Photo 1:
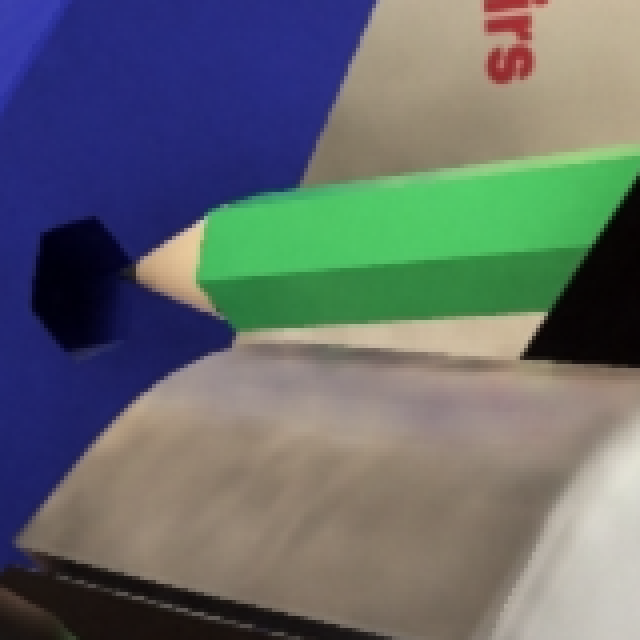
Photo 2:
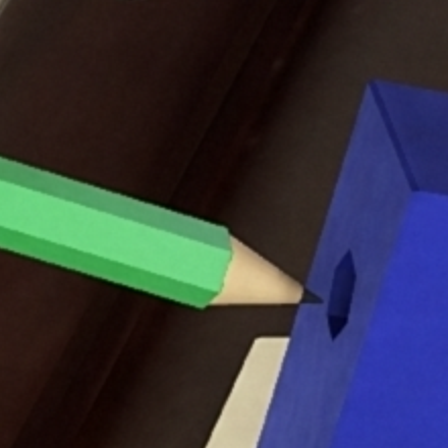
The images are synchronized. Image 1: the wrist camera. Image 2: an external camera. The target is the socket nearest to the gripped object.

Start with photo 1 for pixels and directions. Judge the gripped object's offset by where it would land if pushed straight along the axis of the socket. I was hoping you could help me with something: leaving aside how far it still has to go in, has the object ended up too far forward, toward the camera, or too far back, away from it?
back
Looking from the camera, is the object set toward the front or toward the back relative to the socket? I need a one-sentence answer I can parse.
It is set toward the back.
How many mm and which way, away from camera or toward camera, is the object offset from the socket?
1.8 mm away from the camera.
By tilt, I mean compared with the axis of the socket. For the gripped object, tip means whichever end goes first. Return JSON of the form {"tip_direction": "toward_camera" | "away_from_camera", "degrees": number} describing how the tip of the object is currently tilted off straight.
{"tip_direction": "away_from_camera", "degrees": 8}
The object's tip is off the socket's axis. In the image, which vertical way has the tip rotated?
Up
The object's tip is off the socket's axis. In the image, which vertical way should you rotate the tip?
Down
